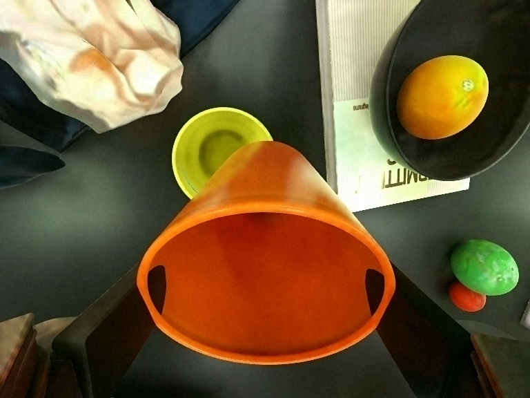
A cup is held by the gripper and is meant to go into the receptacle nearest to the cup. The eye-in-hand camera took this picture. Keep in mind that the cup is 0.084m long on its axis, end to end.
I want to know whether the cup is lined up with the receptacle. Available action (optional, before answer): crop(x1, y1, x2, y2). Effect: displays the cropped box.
crop(100, 0, 420, 320)
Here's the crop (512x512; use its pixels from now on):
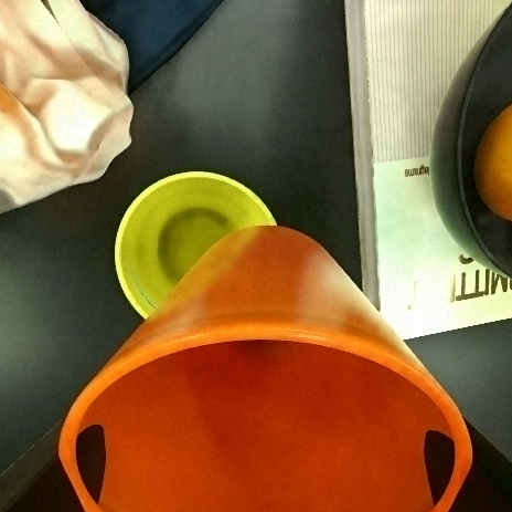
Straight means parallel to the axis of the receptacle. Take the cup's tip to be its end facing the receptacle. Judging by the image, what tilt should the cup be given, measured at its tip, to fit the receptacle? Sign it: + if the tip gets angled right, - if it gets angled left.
-11°
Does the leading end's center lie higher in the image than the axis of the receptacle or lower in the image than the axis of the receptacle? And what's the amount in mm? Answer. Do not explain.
Lower, 10.1 mm
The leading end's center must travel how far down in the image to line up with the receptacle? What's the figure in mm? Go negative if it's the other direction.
-10.1
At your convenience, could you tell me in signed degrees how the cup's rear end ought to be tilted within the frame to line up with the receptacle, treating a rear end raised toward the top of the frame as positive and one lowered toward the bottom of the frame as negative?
+18°
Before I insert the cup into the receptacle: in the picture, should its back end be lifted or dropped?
Lifted
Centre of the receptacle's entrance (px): (203, 260)
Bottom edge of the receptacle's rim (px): (206, 336)
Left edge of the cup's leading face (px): (200, 288)
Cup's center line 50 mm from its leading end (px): (265, 377)
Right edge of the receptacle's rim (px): (280, 259)
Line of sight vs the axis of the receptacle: 5°
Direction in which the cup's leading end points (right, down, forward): [0.01, -0.53, 0.85]
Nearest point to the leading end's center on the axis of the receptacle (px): (205, 268)
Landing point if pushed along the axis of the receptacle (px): (253, 280)
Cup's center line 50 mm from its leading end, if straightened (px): (303, 325)
